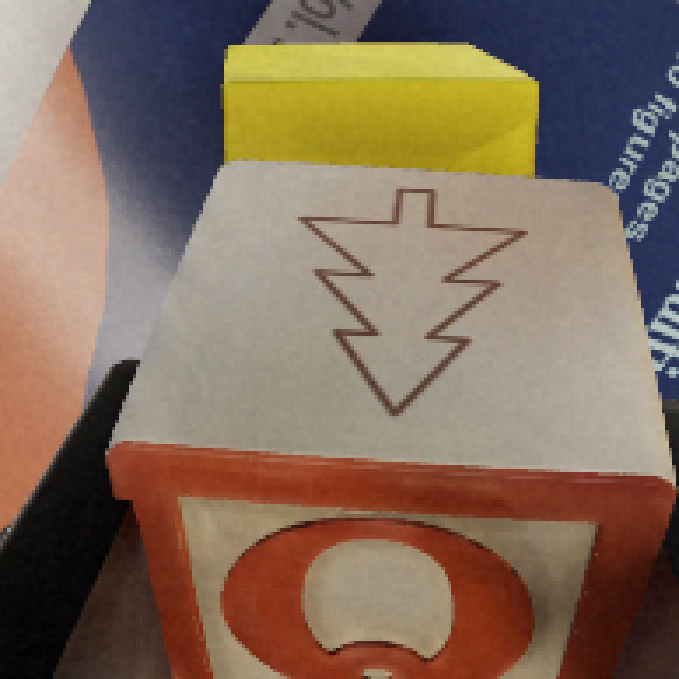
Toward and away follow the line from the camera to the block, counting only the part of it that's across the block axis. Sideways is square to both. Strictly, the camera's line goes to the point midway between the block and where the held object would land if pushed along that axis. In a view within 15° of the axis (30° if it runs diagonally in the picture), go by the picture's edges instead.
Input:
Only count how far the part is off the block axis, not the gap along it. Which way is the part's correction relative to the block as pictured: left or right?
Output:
Right
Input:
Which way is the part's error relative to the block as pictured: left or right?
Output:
Left
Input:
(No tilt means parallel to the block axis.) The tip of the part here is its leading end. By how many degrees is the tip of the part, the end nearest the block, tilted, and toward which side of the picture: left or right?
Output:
18° to the right
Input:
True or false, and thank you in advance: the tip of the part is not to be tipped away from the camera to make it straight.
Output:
False
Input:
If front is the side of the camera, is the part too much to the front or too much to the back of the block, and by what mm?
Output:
Too much to the back, 2.2 mm.
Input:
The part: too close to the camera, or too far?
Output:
Too far
